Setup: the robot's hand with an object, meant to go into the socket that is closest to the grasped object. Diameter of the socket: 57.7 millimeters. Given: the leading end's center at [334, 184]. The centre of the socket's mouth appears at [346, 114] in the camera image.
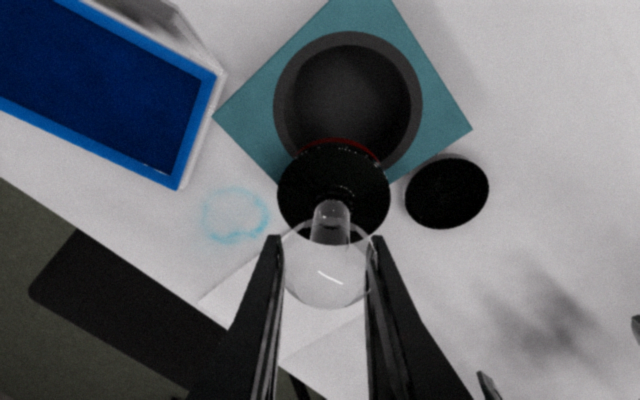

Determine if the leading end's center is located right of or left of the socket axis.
Left
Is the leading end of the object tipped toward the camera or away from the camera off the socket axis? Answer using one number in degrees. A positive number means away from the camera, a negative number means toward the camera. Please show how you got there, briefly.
Leading end at [334, 184]
50 mm back along its center line: [329, 247]
If it were straight, that would be at [330, 246]
The difference has a component of 1.6 px away from the camera
At about 2.18 px/mm, that's 1.6 / 2.18 = 0.7 mm
Its tail end leans asin(0.7 / 50) = 1° that way, so its leading end points toward the camera
Answer: -1
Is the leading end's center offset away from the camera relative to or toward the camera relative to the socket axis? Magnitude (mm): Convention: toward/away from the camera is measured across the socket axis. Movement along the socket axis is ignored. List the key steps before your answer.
Leading end at [334, 184], socket at [346, 114]
Gap along the axis ≈ 3.8 mm
Pushed straight in, it lands at [334, 181]
Its miss has a component of 66.8 px away from the camera
Scale that way ≈ 1.96 px/mm
Offset = 66.8 / 1.96 = 34.1 mm
Answer: Away, 34.1 mm
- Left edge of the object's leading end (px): [285, 183]
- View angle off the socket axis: 15°
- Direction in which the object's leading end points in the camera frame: [0.08, -0.50, 0.86]
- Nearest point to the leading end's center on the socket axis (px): [346, 116]
